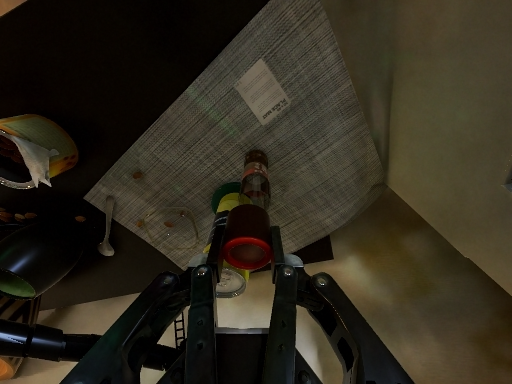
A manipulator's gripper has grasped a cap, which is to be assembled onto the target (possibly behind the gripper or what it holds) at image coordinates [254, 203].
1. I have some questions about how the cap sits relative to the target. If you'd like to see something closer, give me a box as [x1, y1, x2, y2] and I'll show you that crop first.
[190, 160, 320, 290]
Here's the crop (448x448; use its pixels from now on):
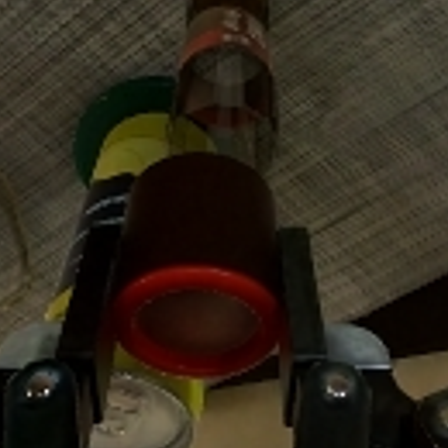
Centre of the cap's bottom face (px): [201, 208]
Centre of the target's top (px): [221, 150]
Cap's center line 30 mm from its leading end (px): [195, 304]
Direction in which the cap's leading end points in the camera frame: [0.01, -0.59, 0.81]
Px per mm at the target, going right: 3.5
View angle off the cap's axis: 45°
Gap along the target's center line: 21.7 mm
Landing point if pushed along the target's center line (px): [206, 159]

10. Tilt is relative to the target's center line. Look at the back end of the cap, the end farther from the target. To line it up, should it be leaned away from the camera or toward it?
Toward it

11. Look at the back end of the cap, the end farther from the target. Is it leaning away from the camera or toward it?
Away

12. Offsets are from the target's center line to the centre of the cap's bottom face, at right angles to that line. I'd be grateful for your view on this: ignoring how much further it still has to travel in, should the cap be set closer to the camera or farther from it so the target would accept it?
closer
